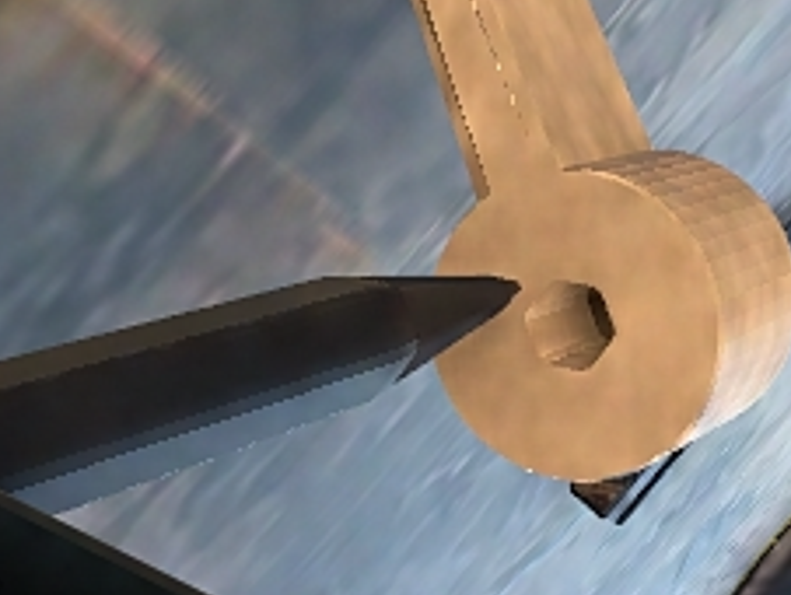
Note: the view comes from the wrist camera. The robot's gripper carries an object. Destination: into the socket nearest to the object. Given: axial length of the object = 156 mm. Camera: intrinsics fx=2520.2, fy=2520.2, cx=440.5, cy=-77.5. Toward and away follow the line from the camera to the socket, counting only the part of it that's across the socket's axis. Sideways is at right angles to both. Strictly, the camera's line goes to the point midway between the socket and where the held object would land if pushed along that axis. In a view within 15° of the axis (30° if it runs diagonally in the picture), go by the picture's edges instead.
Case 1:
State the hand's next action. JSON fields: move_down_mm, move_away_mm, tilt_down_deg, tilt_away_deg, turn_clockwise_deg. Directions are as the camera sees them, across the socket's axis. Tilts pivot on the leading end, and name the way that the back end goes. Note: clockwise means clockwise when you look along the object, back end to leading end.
{"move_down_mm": 3.4, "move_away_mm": -1.8, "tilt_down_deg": 0, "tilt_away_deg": -4, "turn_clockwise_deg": 0}
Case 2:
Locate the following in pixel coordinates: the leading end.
(514, 287)
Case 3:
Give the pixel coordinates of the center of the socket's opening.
(569, 325)
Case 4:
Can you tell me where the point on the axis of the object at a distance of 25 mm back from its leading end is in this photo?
(323, 346)
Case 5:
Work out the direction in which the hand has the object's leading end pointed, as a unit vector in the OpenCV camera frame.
[0.45, 0.00, 0.90]
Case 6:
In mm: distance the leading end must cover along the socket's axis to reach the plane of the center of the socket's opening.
2.4 mm
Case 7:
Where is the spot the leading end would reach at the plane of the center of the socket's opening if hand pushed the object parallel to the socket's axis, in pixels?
(527, 283)
